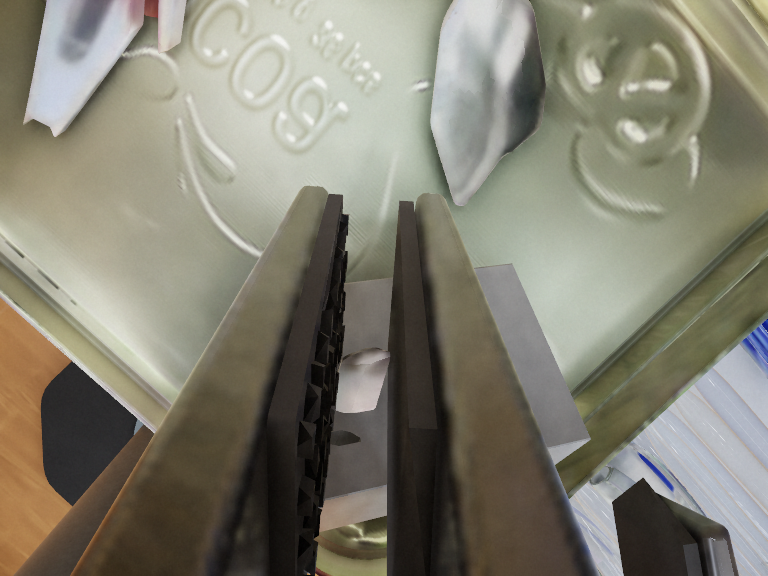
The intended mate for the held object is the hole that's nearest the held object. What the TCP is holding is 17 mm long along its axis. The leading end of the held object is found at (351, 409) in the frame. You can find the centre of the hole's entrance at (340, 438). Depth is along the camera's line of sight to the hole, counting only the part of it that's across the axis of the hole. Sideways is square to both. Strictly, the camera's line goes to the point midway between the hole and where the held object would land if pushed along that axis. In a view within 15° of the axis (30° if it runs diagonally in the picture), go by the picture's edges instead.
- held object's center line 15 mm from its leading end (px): (366, 358)
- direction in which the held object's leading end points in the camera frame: [-0.18, 0.62, 0.76]
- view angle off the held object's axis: 29°
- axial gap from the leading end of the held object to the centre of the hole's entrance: 30 mm
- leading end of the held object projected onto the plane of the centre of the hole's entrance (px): (326, 467)

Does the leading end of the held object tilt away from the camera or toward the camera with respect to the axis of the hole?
toward

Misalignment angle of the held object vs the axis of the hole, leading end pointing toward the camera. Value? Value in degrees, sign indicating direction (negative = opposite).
5

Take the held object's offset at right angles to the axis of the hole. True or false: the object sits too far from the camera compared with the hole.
False

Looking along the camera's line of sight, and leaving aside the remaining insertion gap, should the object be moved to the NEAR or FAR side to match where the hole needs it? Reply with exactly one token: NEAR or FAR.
FAR
